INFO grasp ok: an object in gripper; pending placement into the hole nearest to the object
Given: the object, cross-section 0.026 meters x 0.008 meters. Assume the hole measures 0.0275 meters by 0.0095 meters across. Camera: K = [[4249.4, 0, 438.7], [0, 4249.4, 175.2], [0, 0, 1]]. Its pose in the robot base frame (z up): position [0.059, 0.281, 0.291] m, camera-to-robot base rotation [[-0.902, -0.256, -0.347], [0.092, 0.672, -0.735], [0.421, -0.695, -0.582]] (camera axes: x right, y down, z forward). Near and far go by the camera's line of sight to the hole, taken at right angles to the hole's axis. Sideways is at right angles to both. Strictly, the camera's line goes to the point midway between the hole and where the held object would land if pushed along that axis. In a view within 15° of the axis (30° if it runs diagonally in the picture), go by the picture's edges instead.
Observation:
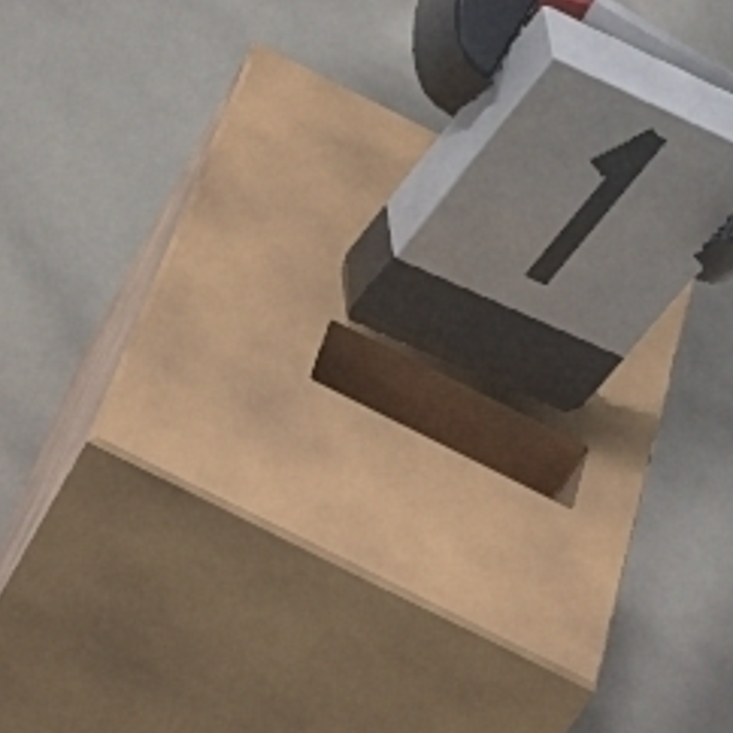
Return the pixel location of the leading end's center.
(454, 344)
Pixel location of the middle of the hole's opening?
(450, 413)
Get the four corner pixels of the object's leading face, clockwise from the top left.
(335, 267), (561, 365), (571, 420), (341, 322)
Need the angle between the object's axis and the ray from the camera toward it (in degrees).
59.2 deg
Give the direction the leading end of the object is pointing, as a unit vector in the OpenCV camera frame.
[-0.55, 0.68, 0.49]
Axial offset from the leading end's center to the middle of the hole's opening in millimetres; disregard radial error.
3.9 mm
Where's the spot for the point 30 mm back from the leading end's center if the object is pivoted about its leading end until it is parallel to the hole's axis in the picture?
(595, 119)
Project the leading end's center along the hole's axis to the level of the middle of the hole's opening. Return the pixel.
(436, 372)
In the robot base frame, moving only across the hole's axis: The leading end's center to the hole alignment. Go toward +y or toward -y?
+y
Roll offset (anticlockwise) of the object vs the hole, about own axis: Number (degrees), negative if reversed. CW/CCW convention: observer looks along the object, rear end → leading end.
16.6
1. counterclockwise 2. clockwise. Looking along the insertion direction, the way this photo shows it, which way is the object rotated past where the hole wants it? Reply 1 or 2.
1
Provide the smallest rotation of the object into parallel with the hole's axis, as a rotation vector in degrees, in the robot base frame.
[-3, 9, 0]
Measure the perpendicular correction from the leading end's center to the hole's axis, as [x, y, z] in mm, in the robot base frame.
[-1.0, 5.1, 0.0]
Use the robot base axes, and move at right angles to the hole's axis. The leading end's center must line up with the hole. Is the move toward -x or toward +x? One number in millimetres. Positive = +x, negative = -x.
-1.0
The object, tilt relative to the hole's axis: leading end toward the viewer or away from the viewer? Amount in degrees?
toward, 6.5 deg
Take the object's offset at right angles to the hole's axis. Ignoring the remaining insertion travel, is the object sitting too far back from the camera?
Yes.
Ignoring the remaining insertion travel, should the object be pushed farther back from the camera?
No.
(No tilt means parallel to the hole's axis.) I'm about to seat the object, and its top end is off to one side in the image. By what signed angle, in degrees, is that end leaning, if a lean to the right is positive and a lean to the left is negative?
6.3°
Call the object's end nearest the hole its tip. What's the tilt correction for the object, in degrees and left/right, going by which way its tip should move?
6.3° right
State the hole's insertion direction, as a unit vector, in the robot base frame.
[0.00, 0.00, -1.00]
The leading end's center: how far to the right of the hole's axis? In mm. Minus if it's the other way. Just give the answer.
-3.2
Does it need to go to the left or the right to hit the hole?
right
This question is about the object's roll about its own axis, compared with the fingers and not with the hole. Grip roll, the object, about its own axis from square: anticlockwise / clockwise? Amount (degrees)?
anticlockwise, 17.7 deg
